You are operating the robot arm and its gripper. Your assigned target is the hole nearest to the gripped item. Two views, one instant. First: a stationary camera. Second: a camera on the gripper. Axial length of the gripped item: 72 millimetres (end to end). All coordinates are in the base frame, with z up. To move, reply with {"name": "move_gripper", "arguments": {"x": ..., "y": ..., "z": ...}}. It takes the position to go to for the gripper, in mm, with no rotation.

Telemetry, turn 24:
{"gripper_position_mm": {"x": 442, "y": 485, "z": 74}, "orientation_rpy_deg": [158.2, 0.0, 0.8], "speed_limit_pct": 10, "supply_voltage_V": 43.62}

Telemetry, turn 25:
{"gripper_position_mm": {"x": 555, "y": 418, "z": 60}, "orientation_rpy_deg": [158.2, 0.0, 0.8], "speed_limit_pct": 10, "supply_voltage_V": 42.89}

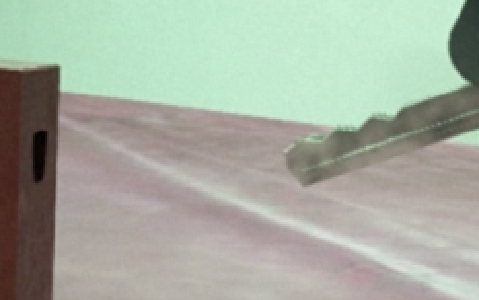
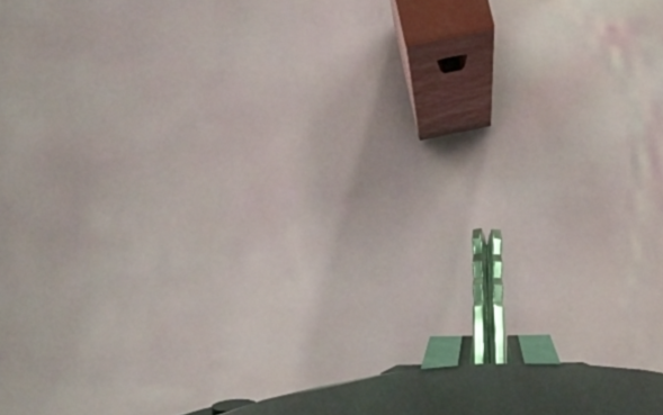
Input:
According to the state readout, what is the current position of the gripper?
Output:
{"x": 555, "y": 418, "z": 60}
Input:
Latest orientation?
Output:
[158.2, 0.0, 0.8]
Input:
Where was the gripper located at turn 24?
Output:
{"x": 442, "y": 485, "z": 74}
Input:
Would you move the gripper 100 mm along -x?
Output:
{"name": "move_gripper", "arguments": {"x": 455, "y": 418, "z": 60}}
